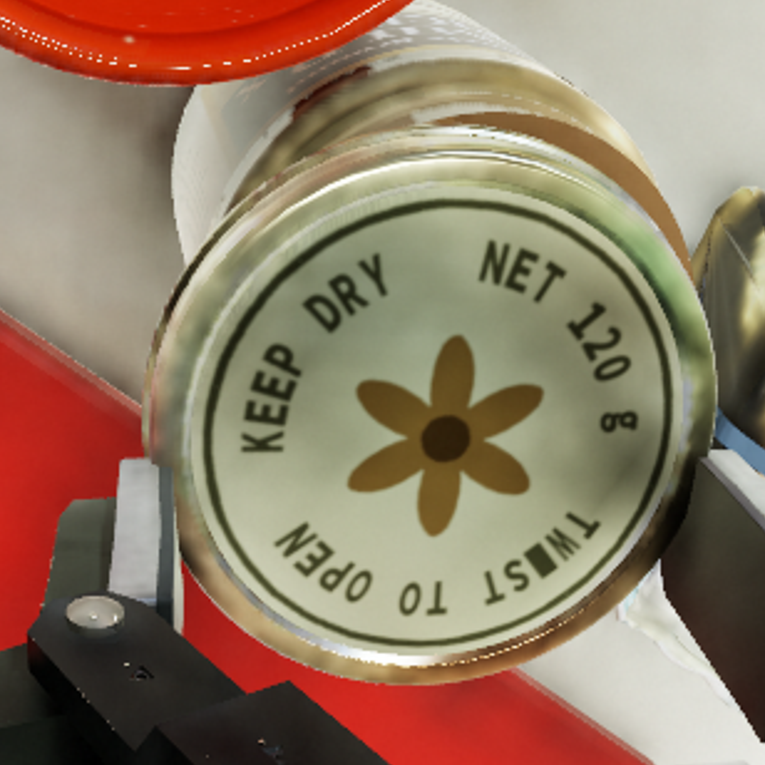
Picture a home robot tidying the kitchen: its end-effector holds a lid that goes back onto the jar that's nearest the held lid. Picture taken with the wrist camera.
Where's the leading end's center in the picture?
(432, 413)
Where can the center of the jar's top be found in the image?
(478, 346)
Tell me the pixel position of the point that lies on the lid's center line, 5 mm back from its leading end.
(440, 428)
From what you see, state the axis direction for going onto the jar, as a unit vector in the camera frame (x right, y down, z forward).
[0.00, -0.43, 0.90]
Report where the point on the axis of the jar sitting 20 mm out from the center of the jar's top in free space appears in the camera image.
(522, 412)
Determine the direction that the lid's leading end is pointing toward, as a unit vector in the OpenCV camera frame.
[0.06, -0.35, 0.94]
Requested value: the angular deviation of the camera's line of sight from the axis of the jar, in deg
30°
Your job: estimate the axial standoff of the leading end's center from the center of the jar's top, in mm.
17 mm
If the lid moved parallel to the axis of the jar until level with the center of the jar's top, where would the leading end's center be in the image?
(403, 358)
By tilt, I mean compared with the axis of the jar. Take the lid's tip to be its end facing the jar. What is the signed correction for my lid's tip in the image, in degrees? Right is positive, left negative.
-3°
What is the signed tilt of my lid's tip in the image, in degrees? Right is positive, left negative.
3°
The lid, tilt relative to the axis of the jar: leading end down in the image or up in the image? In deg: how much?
down, 5°
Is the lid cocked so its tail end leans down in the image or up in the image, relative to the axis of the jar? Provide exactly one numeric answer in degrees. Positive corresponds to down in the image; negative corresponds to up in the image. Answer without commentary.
-5
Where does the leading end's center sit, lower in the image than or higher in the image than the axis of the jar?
lower
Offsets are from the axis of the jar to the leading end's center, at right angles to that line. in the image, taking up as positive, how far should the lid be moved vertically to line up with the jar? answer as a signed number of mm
+2 mm
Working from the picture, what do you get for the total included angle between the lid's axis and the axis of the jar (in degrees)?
6°
